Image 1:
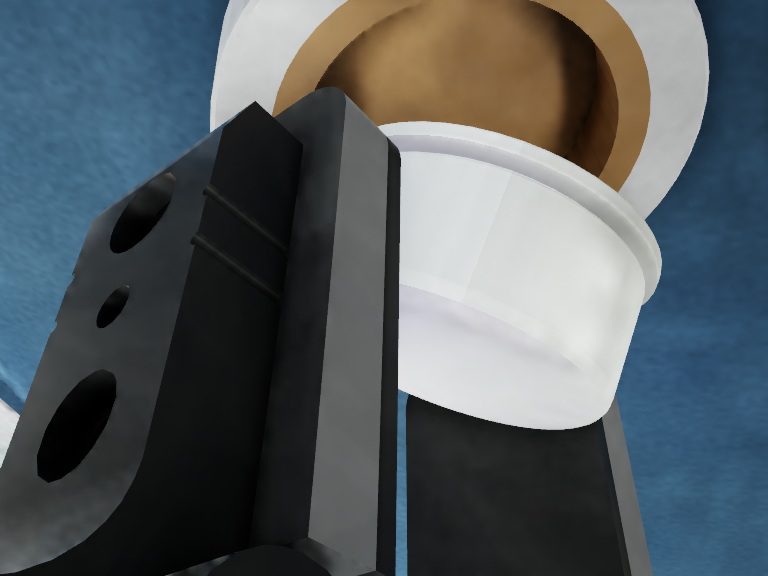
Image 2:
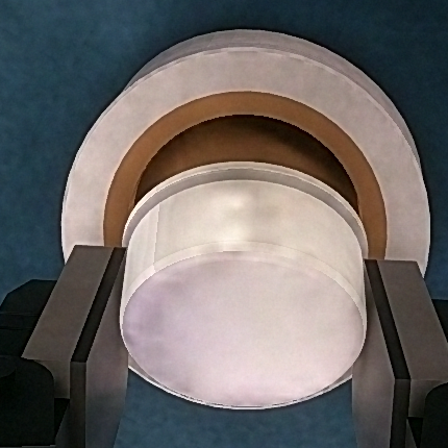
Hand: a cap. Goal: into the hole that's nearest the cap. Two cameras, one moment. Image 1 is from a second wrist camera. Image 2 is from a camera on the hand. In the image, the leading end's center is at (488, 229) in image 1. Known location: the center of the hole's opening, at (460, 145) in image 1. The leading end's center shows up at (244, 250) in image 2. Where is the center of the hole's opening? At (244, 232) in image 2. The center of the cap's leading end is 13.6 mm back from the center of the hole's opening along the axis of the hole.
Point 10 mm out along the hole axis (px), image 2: (242, 248)
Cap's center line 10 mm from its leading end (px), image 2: (242, 310)
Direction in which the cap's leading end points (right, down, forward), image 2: [0.05, -0.65, 0.76]
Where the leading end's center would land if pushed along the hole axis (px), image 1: (467, 144)
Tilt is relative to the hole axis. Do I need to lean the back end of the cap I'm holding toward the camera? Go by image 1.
Yes.
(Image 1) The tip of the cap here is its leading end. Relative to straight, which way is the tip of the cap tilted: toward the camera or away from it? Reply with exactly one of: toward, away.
toward
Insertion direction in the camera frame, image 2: [0.05, -0.12, 0.99]
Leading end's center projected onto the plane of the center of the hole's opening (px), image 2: (246, 228)
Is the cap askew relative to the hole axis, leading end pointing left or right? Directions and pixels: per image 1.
Right
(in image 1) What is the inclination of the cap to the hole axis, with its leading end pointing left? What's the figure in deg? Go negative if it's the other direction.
-30
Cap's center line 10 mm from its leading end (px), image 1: (452, 323)
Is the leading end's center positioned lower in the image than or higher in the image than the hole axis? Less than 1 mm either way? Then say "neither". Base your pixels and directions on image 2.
neither
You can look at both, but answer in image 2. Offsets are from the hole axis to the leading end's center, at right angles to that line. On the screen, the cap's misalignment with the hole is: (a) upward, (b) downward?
(a) upward
